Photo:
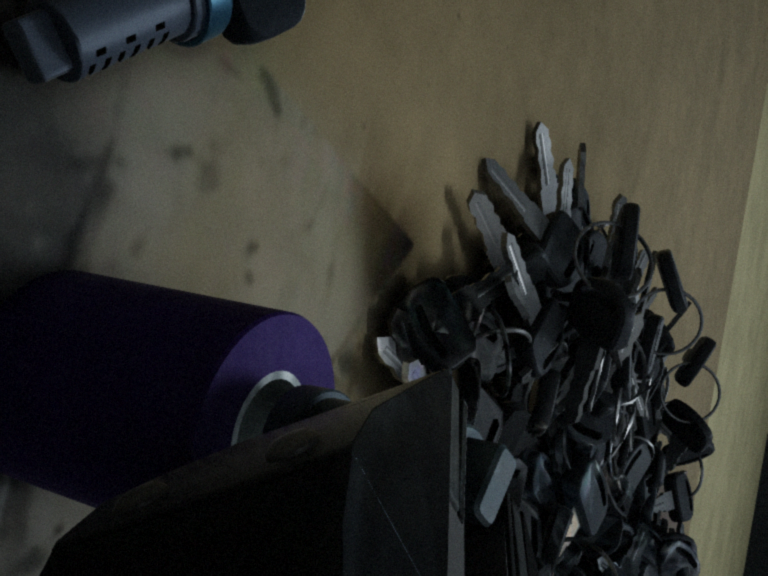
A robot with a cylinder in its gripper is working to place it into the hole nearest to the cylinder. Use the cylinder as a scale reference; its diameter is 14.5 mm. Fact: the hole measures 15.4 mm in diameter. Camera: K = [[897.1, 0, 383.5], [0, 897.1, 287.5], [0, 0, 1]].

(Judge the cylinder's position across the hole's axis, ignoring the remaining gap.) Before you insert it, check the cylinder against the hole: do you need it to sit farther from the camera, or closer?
Farther
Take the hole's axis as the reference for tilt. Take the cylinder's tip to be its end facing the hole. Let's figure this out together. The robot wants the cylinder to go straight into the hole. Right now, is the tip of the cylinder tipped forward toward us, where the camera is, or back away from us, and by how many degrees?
Back away from us, 11 degrees.
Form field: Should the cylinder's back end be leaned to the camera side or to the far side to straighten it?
The back end should be leaned 11° to the far side.
